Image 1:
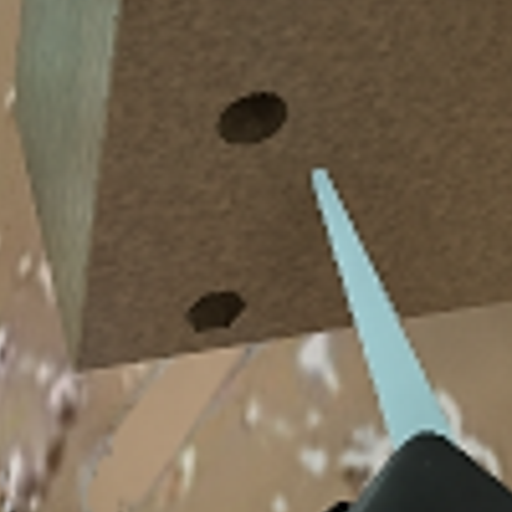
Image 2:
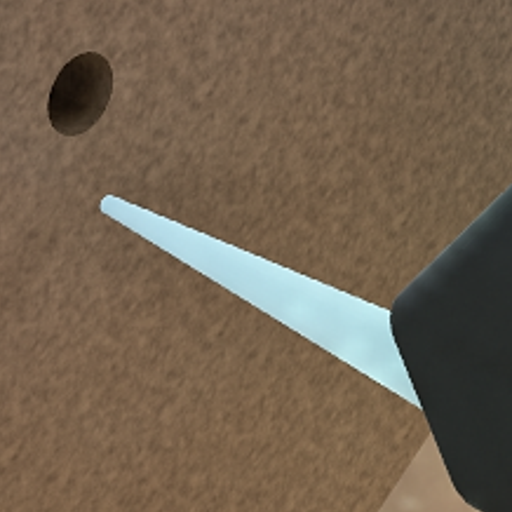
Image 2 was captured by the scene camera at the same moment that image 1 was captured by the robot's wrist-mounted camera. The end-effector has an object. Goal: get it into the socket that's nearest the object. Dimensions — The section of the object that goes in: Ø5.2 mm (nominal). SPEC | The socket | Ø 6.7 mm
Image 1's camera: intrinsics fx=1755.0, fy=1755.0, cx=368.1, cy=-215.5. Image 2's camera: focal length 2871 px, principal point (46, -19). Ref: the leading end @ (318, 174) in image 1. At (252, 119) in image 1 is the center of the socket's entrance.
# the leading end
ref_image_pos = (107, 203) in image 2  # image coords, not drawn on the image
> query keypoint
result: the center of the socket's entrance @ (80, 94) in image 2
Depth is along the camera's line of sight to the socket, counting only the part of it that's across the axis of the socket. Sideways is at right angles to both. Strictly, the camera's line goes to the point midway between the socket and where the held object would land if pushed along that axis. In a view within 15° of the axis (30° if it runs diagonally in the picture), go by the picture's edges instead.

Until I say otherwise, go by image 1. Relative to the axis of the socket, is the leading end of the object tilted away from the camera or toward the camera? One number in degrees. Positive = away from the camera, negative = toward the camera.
0
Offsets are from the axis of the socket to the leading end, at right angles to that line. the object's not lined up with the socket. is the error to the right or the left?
to the right
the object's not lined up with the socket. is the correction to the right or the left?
to the left
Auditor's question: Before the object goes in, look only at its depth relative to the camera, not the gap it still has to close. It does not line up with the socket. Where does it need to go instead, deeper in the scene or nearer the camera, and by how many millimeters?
Nearer the camera, 7.1 mm
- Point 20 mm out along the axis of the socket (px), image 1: (316, 296)
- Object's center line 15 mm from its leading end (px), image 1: (369, 305)
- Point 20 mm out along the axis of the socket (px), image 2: (275, 186)
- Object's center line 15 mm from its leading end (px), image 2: (250, 277)
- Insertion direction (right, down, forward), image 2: [-0.67, -0.30, 0.68]
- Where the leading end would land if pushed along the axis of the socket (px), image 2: (79, 189)
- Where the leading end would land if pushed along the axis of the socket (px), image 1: (309, 150)
